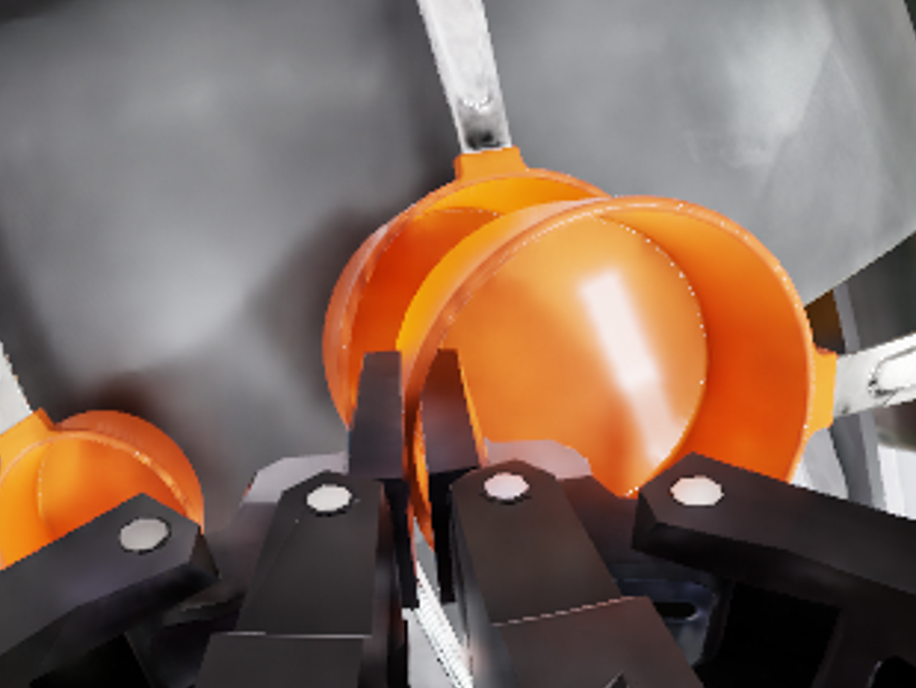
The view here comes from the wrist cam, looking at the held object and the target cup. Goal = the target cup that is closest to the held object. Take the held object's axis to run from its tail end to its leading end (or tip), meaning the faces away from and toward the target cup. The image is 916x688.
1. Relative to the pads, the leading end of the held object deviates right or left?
Left
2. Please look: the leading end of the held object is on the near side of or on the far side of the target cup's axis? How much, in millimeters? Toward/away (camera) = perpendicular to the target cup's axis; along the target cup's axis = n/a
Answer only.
1 mm to the near side
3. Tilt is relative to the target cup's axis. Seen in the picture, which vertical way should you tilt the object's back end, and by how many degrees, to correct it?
Up, 10°
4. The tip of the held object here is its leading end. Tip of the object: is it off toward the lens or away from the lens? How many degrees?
Away from the lens, 6°
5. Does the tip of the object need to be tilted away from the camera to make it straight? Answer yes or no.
no
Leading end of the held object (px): (565, 374)
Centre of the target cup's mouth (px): (534, 360)
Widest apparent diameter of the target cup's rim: 361 px
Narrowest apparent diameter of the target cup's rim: 328 px
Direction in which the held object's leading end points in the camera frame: [-0.28, -0.09, 0.96]
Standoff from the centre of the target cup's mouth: 17 mm
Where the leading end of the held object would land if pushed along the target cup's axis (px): (530, 365)
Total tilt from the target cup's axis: 12 degrees
